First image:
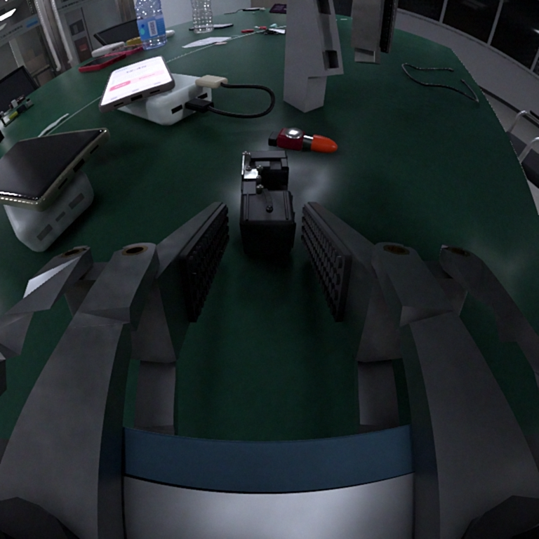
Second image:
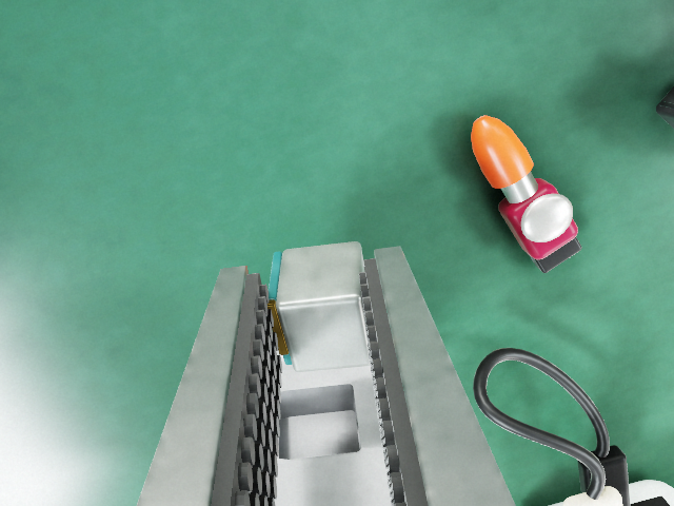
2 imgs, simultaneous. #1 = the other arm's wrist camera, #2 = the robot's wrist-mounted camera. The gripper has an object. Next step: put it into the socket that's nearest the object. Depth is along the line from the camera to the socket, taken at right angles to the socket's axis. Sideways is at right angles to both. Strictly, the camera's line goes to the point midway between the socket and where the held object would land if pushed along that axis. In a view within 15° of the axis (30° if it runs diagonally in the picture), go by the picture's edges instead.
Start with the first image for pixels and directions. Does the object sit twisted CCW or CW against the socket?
It sits twisted 5.2° CW.

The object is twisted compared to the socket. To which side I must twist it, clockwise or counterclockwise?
Counterclockwise

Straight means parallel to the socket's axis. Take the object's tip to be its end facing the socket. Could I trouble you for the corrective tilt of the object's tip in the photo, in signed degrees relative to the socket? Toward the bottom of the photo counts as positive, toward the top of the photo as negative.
+3.4°

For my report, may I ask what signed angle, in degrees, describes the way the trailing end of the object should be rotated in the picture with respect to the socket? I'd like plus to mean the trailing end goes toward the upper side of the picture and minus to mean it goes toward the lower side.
+3.4°

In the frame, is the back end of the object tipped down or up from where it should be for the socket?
down

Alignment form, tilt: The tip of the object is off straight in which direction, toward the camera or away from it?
The tip is off straight by 4.7° toward the camera.

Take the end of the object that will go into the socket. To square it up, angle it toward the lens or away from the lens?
Away from the lens

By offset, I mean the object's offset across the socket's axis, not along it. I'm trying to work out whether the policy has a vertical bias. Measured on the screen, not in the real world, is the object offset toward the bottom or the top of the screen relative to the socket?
Top

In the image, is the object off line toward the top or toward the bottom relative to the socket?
Toward the top

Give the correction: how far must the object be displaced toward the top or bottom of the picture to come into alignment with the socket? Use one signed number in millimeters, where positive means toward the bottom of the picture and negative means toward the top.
+3.9 mm

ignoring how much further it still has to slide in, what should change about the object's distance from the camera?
make it farther

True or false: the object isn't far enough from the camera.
True

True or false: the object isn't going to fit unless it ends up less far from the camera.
False

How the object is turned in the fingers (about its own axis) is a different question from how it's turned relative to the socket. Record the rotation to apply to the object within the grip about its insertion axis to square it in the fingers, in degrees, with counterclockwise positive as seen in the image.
+4.5°
